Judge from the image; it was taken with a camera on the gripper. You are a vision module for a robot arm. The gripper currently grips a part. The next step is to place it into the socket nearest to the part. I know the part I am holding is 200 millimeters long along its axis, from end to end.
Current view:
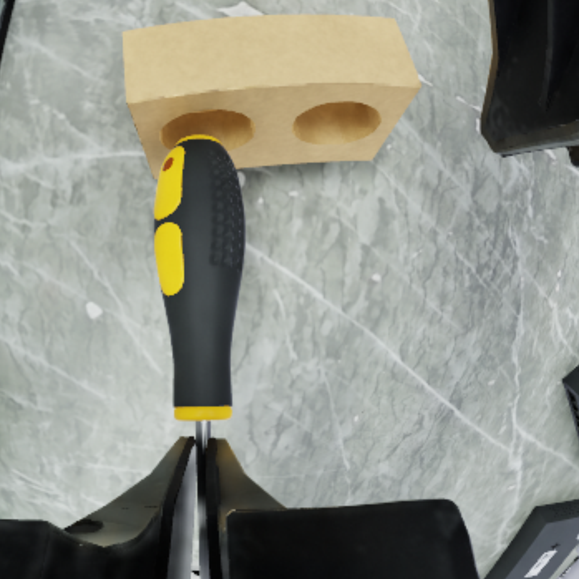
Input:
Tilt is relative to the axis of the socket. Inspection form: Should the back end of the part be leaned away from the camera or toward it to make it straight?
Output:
The back end should be leaned 4.9° away from the camera.

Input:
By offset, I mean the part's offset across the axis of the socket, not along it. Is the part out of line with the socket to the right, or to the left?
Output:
left

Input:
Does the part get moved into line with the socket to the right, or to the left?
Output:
right

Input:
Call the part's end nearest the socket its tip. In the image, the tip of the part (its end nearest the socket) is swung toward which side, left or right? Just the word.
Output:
right

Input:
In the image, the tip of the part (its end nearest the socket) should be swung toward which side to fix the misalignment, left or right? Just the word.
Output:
left
